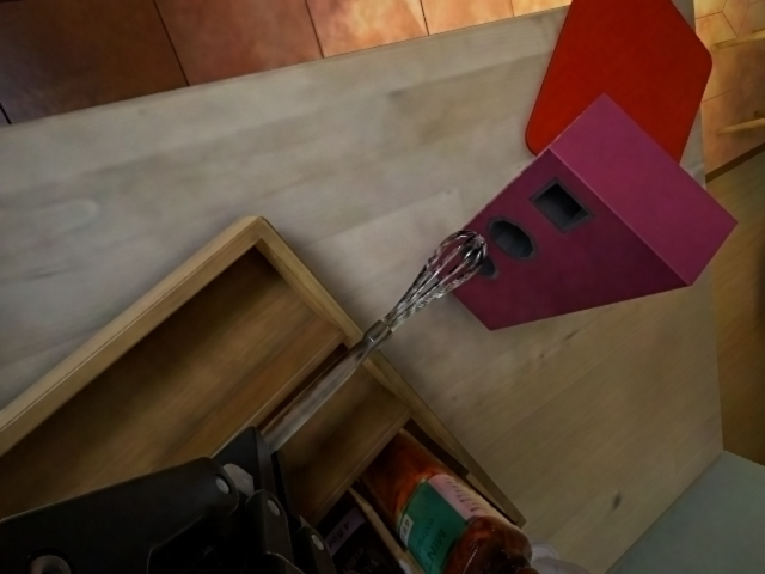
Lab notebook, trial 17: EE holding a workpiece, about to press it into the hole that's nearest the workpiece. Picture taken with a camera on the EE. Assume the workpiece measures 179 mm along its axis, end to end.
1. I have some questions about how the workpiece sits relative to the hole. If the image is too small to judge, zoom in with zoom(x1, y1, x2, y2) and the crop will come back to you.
zoom(320, 130, 580, 390)
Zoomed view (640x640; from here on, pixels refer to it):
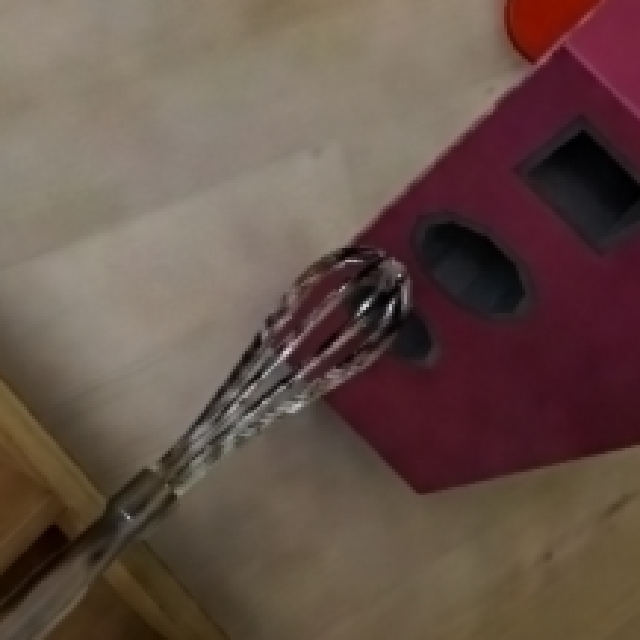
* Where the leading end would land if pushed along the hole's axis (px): (443, 212)
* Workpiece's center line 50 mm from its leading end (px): (186, 464)
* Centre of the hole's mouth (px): (470, 269)
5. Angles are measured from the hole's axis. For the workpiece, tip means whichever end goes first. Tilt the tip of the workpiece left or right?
Left
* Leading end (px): (393, 263)
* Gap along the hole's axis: 13.7 mm
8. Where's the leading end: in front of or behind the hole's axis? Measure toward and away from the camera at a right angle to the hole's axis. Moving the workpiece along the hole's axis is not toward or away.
In front
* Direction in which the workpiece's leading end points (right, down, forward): [0.71, -0.66, 0.24]
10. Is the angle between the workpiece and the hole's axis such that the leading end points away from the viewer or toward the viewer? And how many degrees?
Toward, 1°
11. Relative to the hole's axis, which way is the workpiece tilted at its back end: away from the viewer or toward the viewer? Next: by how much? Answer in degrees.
Away, 1°
